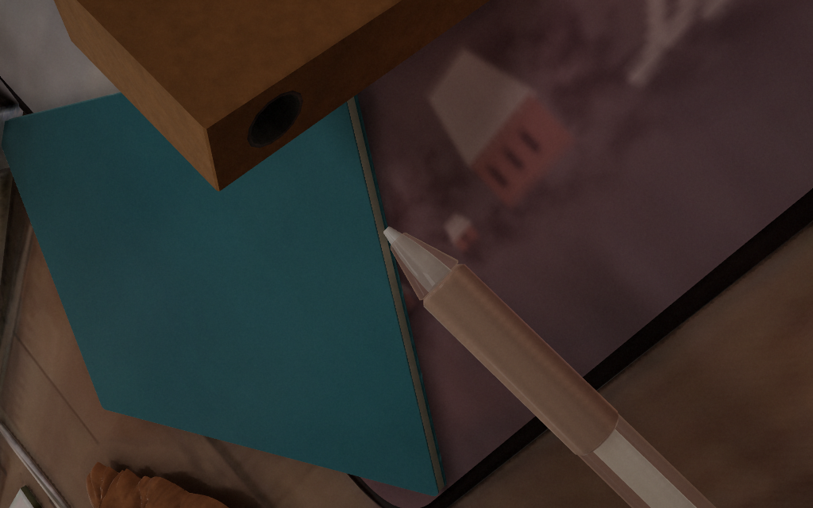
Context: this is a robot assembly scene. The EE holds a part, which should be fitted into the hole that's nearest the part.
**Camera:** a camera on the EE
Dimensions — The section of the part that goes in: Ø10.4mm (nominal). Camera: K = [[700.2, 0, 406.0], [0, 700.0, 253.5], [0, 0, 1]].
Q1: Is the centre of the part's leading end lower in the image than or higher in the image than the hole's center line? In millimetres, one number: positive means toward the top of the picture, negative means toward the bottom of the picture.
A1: -0.3

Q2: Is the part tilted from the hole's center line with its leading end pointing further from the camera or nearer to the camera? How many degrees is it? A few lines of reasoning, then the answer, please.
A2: If it were straight, the part would be seen about 75° from end-on
It's seen about 83° from end-on
Its rear end leans 83 - 75 = 8° further from the camera, so its leading end points nearer to the camera
=> 8 degrees nearer

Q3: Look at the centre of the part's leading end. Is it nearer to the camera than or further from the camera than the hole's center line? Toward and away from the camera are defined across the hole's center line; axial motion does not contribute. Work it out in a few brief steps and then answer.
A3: Leading end at (386, 229), hole at (275, 119)
Gap along the axis ≈ 28.5 mm
Pushed straight in, it lands at (279, 126)
Its miss has a component of 7.2 px further from the camera
Scale that way ≈ 2.53 px/mm
Offset = 7.2 / 2.53 = 2.8 mm
=> Further
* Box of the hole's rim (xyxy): [250, 94, 299, 144]
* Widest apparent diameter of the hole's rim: 63 px
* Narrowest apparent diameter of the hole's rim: 30 px
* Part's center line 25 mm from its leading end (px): (488, 328)
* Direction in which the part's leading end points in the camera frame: [-0.72, -0.69, 0.08]
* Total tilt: 7 degrees
